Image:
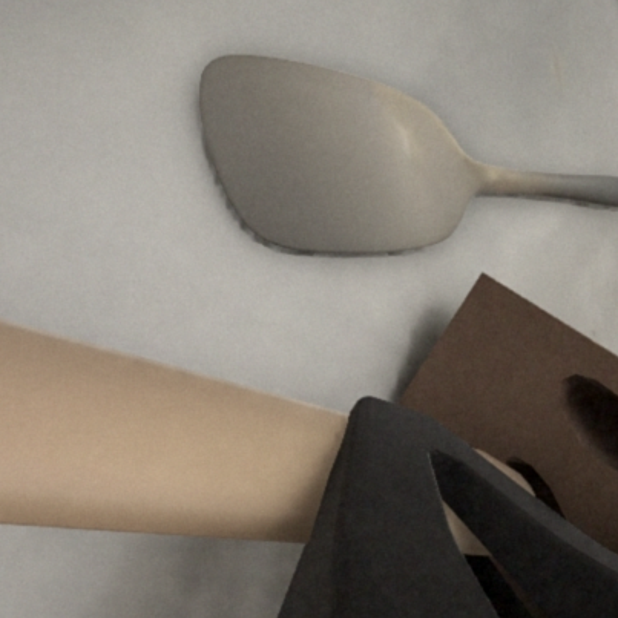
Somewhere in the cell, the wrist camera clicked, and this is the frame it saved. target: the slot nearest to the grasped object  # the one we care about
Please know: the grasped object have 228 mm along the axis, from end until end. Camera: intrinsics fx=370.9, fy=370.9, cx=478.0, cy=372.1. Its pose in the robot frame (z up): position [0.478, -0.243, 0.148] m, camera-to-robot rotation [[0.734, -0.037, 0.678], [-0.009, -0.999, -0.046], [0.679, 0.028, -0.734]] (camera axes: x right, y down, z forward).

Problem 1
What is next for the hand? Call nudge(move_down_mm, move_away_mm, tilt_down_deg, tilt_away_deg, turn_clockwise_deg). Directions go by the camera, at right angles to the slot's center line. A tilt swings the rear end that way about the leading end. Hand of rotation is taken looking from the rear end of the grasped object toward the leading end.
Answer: nudge(0.5, 1.9, 2, 0, 0)

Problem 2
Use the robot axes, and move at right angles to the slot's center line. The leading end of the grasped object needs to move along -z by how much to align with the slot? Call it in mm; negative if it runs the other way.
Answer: +1.8

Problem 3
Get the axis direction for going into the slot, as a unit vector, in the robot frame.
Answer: [0.94, -0.35, 0.00]

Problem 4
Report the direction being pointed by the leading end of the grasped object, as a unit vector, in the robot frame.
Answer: [0.93, -0.37, 0.01]

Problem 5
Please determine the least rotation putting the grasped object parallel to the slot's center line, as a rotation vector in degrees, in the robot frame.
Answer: [0, 0, 1]

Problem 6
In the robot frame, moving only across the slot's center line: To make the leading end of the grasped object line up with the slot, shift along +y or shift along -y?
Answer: -y
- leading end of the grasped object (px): (520, 503)
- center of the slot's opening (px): (531, 506)
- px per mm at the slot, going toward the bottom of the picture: 4.9
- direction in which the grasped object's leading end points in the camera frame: [0.69, 0.34, 0.64]

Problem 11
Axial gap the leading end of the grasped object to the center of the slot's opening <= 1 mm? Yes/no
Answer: no
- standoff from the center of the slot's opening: 6.6 mm
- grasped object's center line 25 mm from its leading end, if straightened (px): (421, 489)
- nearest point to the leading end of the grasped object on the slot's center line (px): (512, 504)
